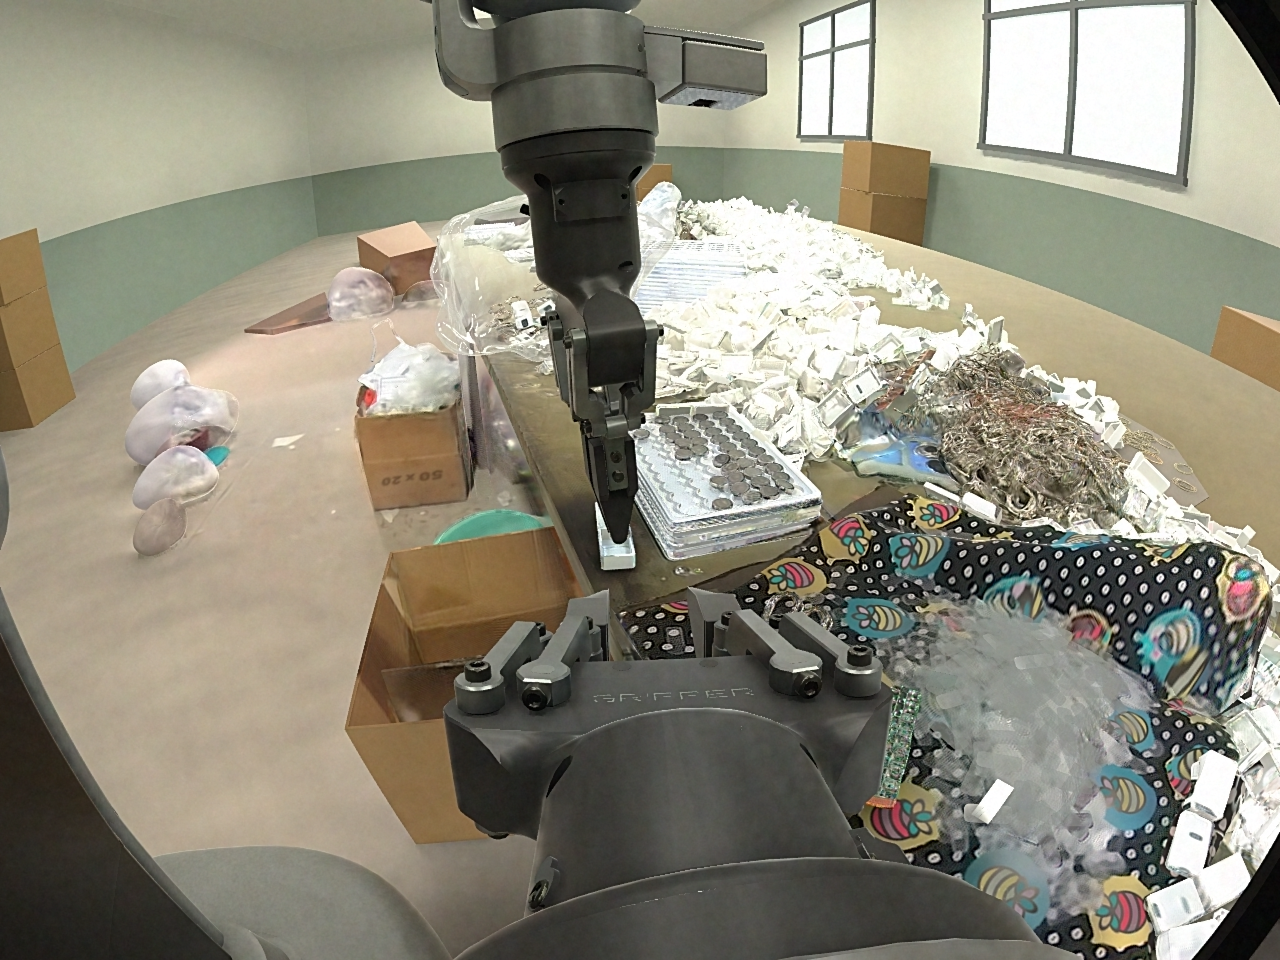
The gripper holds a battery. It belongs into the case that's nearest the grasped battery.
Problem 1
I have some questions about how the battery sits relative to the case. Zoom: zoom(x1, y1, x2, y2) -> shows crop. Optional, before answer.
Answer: zoom(560, 500, 660, 600)
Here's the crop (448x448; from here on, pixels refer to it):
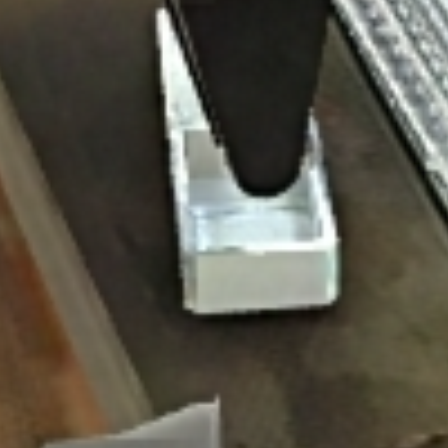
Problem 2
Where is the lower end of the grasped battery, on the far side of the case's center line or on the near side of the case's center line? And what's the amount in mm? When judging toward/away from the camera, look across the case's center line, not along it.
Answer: 1.0 mm to the near side
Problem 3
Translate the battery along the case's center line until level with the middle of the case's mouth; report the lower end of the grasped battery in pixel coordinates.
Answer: [270, 188]
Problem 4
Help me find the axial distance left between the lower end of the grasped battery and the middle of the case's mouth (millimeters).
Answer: 2.9
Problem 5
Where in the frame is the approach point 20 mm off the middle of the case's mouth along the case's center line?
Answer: [247, 44]
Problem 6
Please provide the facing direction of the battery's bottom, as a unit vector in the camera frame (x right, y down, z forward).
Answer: [0.11, 0.91, 0.39]
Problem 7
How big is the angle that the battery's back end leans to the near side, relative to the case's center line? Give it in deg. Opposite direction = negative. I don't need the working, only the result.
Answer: -7
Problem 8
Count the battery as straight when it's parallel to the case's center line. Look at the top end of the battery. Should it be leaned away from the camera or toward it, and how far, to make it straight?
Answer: Toward the camera, 7 degrees
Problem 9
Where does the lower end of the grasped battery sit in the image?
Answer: [270, 168]
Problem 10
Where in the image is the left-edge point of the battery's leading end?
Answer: [222, 173]
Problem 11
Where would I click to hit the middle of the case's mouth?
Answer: [251, 183]
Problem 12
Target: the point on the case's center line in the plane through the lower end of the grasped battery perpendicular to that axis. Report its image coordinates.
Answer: [250, 163]
